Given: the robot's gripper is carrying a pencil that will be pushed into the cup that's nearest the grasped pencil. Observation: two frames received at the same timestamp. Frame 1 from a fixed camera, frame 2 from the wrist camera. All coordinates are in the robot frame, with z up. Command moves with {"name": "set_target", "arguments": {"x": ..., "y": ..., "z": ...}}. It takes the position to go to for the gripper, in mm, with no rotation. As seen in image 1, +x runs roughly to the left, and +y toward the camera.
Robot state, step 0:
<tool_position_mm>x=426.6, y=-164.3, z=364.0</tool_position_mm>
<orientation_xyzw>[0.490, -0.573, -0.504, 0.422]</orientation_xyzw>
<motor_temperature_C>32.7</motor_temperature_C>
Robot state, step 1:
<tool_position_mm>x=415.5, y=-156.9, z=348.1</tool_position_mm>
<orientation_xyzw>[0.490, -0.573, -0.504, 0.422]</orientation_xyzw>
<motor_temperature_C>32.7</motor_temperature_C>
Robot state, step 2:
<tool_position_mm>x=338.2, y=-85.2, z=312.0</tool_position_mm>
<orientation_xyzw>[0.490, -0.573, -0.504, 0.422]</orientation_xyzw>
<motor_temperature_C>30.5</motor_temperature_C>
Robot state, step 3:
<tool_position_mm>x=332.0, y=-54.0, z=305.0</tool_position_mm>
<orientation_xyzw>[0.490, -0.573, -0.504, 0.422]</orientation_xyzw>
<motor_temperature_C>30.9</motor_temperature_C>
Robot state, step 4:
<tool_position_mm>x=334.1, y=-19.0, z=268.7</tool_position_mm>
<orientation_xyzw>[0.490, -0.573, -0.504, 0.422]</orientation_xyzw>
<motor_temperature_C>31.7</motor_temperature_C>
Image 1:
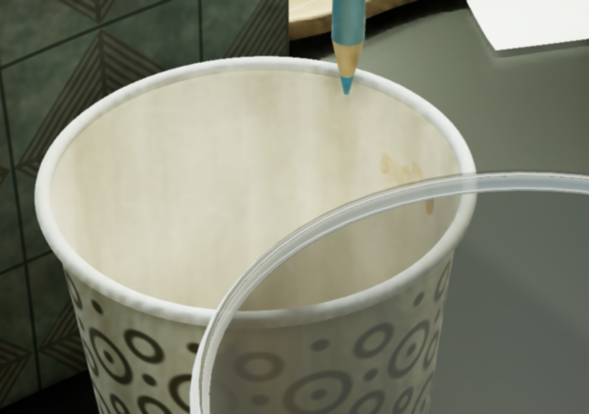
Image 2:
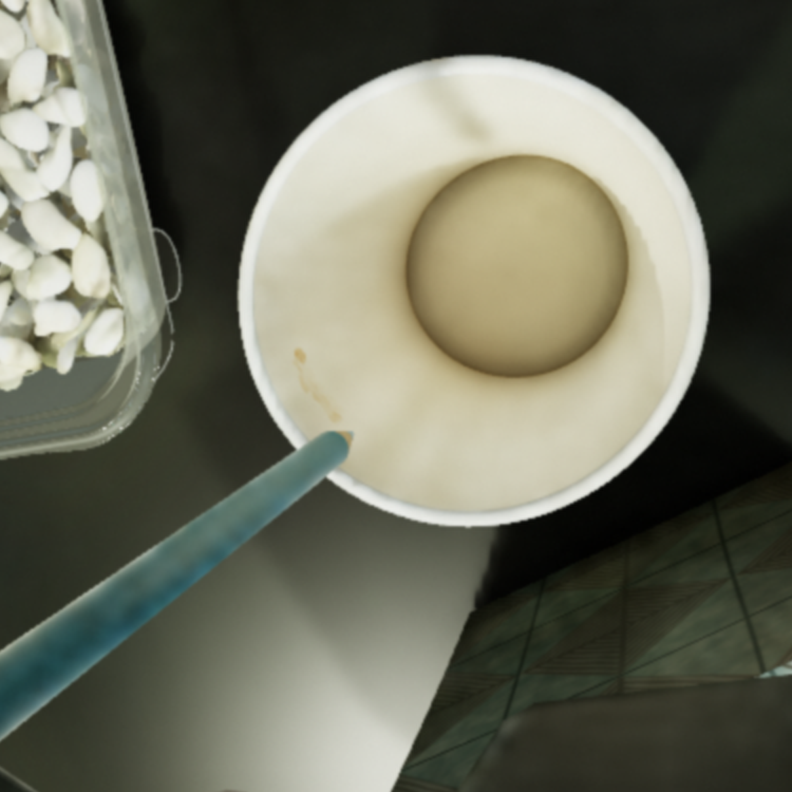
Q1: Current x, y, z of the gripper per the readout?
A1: x=334.1, y=-19.0, z=268.7

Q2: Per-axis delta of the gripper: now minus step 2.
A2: x=-4.1, y=66.2, z=-43.3
